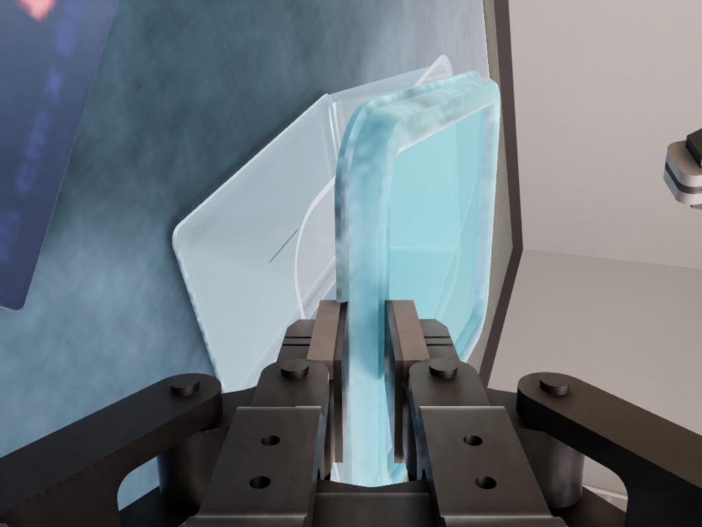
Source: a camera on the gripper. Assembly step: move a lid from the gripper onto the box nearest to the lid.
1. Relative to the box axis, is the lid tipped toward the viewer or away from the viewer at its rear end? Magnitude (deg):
away, 1 deg
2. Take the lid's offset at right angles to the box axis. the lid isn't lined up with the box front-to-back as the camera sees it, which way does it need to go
back, away from the camera
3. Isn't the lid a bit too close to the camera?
Yes
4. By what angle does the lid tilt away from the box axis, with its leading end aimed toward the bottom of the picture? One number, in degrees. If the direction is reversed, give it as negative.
0
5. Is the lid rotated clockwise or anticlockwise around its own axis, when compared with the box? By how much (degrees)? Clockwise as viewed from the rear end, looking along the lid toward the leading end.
clockwise, 16 deg
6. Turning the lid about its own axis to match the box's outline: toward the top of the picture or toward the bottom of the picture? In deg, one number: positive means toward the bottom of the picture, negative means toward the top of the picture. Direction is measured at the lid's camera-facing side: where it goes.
16
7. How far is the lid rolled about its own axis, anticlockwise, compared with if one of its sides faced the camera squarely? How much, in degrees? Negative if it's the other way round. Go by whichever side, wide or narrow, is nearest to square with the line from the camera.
20
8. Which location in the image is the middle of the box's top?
(402, 260)
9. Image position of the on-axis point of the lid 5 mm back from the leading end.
(440, 259)
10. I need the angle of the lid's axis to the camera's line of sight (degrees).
75 deg
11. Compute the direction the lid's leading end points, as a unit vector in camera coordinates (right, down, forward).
[-0.92, -0.12, 0.37]
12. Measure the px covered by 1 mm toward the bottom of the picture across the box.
2.8
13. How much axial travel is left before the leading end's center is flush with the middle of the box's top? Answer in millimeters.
11.1 mm
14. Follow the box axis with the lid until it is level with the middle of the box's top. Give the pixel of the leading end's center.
(394, 254)
